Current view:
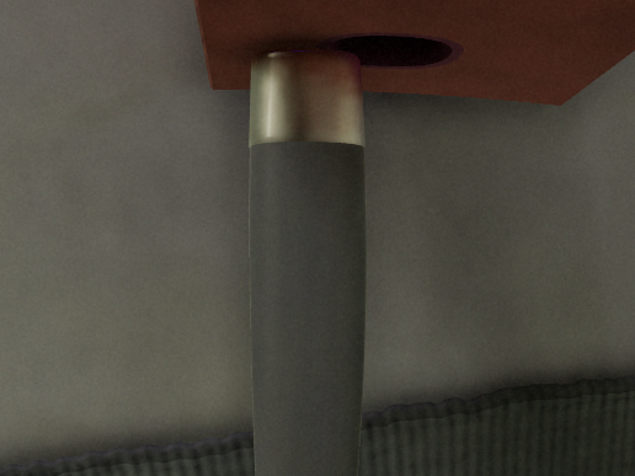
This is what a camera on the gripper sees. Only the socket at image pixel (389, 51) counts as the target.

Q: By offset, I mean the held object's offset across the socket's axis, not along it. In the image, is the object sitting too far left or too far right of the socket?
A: Left

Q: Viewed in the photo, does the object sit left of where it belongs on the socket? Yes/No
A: Yes

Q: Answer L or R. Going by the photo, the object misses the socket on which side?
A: L

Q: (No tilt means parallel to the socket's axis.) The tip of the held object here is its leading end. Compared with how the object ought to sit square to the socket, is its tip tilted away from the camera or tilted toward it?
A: Toward it
